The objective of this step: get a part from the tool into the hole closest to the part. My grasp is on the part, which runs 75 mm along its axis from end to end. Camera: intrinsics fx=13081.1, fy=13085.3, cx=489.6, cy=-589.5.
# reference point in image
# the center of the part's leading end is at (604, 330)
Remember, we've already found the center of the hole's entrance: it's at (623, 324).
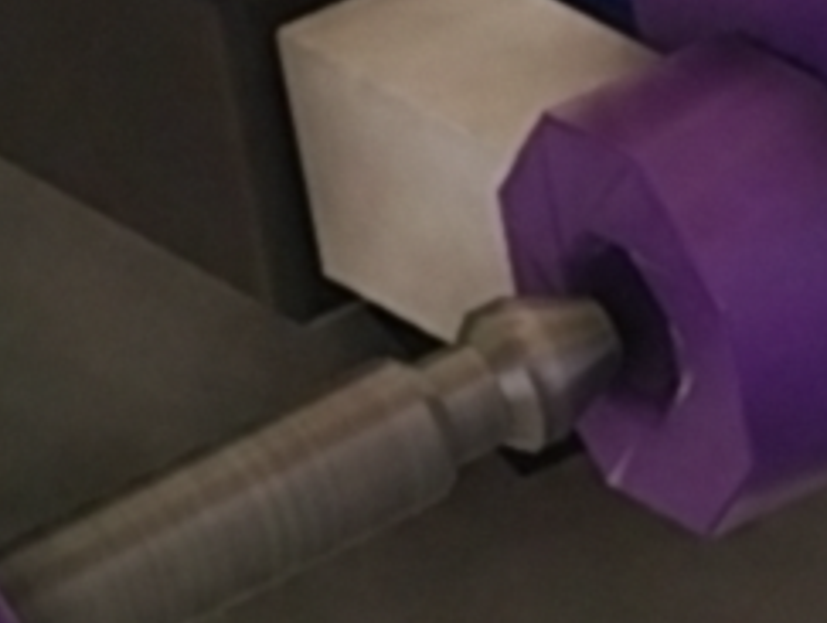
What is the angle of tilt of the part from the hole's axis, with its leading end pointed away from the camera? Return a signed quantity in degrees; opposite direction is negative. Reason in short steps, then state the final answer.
If it were straight, the part would be seen about 65° from end-on
It's seen about 71° from end-on
Its back end leans 71 - 65 = 6° further from the camera, so its leading end points nearer to the camera
=> -6
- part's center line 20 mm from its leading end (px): (273, 495)
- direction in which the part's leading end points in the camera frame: [0.85, -0.40, 0.35]
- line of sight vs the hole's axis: 65 deg
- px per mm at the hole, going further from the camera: 8.3
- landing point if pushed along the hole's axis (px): (621, 321)
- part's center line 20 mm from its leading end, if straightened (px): (284, 484)
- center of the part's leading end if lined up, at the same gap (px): (605, 332)
